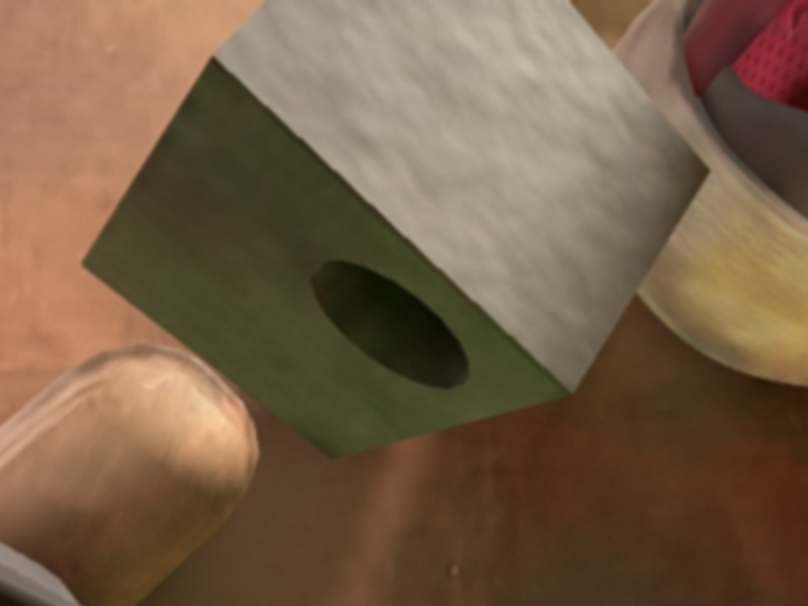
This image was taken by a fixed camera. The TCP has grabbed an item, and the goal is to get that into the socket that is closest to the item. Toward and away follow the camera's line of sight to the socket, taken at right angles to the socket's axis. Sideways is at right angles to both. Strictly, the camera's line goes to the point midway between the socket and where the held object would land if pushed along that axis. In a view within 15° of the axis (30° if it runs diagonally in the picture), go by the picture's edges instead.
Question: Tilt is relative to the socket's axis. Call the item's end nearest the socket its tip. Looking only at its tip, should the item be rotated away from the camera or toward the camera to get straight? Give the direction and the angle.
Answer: Away from the camera, 13°

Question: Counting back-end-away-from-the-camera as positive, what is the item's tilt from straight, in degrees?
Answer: 13 degrees

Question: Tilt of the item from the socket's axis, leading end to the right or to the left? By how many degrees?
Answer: right, 9°

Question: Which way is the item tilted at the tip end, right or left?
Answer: Right

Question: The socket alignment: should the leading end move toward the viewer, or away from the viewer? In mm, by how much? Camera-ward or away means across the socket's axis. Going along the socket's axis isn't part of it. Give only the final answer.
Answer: away, 10.0 mm

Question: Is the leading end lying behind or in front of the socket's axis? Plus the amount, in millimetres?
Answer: in front, 10.0 mm

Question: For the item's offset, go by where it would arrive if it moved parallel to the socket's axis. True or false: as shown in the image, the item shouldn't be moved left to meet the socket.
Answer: True
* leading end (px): (220, 382)
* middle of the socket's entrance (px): (390, 328)
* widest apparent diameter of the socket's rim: 189 px
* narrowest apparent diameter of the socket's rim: 76 px
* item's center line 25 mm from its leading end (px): (40, 544)
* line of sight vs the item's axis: 86°
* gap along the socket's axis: 22.6 mm
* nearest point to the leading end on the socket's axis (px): (291, 461)
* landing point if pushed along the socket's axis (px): (334, 241)
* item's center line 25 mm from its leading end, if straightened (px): (70, 567)
